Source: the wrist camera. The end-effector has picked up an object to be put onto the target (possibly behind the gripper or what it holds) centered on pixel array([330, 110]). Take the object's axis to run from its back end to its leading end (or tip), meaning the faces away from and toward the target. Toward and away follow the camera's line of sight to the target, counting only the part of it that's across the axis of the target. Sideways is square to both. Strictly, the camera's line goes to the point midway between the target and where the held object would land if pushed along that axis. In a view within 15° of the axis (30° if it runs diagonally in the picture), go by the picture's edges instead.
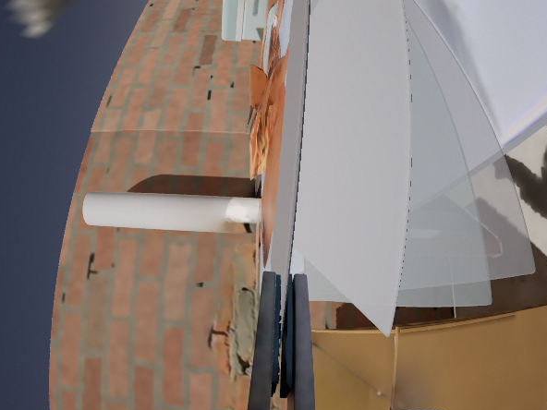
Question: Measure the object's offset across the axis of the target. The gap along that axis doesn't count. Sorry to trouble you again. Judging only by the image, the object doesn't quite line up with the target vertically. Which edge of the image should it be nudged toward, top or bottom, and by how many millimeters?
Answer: Top, 3.0 mm
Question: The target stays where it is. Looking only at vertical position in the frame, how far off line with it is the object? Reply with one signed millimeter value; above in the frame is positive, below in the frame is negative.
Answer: -3.0 mm
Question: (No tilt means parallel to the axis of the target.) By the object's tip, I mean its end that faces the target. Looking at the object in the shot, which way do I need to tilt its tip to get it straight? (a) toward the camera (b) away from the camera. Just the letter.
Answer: b
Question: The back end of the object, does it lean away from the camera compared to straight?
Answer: Yes
